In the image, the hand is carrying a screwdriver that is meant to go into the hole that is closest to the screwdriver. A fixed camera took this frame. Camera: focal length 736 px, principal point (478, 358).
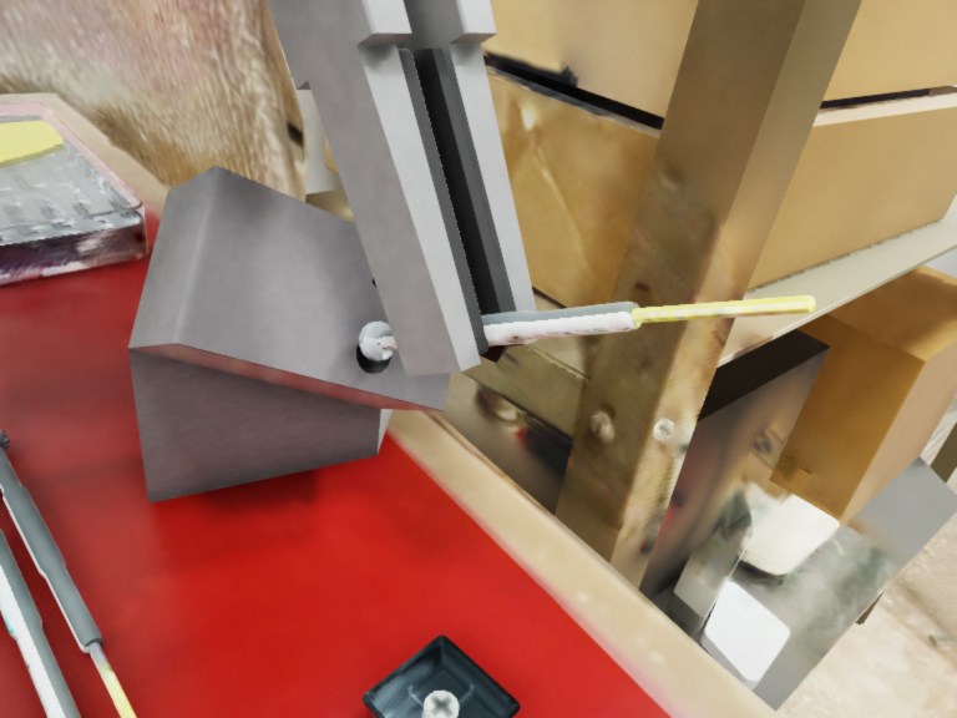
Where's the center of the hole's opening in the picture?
(373, 353)
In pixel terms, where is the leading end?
(374, 341)
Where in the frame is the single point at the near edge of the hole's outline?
(355, 354)
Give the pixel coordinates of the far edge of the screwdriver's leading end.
(390, 340)
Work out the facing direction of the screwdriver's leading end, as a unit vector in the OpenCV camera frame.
[-0.67, 0.03, 0.74]
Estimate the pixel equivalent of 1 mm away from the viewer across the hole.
4.5
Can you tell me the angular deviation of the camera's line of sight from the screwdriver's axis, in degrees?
34 degrees
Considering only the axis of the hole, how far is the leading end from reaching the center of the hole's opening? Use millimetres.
2.7 mm
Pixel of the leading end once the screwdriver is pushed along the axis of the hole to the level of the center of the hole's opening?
(366, 342)
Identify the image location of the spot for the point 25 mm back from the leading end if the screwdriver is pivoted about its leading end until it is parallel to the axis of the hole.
(461, 335)
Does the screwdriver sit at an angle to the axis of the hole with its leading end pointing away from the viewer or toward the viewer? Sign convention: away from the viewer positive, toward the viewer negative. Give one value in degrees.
-1
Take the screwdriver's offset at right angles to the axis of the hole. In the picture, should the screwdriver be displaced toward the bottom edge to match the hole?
Yes
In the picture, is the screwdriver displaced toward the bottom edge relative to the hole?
No
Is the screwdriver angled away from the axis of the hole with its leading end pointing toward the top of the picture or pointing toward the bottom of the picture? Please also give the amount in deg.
down, 1 degree
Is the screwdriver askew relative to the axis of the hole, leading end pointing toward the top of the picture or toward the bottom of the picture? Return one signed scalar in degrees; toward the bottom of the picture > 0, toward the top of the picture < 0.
1
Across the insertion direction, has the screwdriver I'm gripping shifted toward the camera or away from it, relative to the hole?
It has shifted toward the camera.
